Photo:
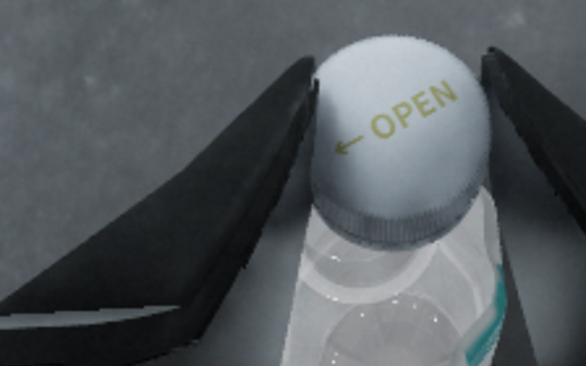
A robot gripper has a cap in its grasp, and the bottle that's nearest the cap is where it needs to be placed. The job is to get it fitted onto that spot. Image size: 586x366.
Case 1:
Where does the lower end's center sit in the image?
[392, 158]

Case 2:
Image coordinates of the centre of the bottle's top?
[357, 190]

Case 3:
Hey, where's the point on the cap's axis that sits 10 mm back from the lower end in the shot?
[393, 132]

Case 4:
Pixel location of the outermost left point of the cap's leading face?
[301, 173]

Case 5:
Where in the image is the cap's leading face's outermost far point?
[378, 77]

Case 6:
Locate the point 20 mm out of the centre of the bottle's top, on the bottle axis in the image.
[347, 143]

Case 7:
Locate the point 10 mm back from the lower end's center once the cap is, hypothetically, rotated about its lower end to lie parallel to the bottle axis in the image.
[390, 131]

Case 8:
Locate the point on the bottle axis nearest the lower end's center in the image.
[350, 156]

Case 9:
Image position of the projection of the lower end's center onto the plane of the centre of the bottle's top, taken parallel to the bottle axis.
[396, 191]

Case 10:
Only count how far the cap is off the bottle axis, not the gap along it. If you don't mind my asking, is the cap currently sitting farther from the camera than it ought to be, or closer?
closer

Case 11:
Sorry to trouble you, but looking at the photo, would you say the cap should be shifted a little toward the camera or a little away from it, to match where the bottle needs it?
away

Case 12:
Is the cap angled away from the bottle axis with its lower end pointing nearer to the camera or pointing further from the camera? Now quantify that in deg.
1° further

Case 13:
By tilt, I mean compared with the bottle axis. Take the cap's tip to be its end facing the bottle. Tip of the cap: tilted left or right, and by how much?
Left by 3°

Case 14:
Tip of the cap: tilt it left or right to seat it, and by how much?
Right by 3°
